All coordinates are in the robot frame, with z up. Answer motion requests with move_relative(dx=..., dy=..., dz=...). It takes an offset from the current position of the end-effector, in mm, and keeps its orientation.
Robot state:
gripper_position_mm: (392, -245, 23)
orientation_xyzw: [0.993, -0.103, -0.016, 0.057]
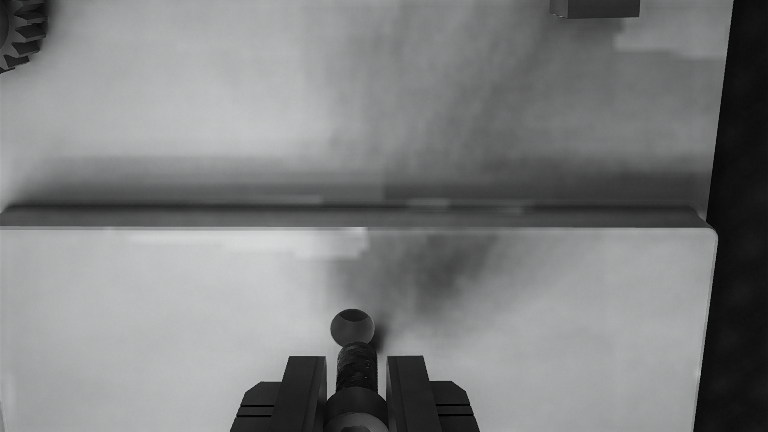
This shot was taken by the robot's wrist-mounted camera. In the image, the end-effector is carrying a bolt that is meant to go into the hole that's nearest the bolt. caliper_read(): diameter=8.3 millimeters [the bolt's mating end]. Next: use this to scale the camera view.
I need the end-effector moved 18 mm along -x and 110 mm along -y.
move_relative(dx=-18, dy=-110, dz=0)

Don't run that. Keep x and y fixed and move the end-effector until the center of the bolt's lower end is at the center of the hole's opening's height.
move_relative(dx=0, dy=0, dz=-2)
